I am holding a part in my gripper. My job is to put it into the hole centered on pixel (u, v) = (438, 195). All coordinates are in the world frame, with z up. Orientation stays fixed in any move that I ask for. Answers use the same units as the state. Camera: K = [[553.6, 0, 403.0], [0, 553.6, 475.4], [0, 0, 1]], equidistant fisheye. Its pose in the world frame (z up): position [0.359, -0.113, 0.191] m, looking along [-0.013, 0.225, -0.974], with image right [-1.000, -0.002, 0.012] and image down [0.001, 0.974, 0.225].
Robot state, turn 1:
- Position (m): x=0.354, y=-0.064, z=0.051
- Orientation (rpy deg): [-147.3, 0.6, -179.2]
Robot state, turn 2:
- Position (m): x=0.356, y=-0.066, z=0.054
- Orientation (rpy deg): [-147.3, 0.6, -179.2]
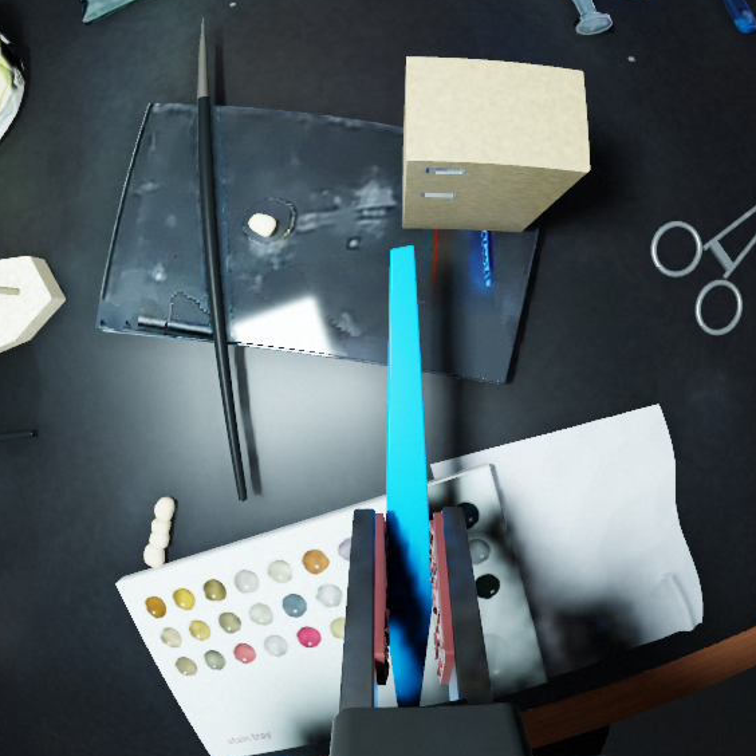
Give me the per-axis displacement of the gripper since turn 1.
x=0.002, y=-0.002, z=0.003
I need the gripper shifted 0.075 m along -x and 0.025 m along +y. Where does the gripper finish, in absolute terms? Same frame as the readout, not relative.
x=0.281, y=-0.041, z=0.054
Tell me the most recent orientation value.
[-147.3, 0.6, -179.2]
